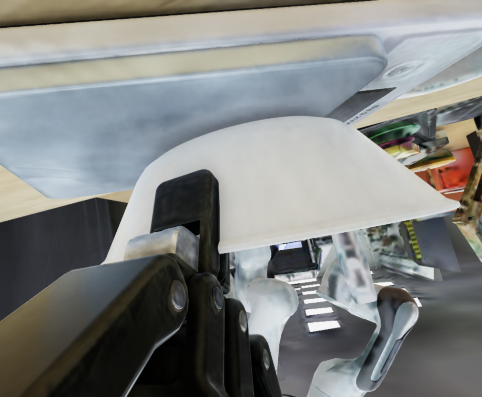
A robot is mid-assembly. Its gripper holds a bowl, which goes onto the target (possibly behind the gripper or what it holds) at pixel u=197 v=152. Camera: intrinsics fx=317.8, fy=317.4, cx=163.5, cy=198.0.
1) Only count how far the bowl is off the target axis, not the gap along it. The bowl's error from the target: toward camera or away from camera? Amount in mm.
Away from camera, 5.8 mm.
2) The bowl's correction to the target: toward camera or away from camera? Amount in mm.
Toward camera, 5.8 mm.
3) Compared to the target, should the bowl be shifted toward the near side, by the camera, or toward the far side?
Toward the near side, 5.8 mm.
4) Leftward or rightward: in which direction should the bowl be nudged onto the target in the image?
Leftward
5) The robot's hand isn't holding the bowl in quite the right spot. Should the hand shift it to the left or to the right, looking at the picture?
It should shift it to the left.
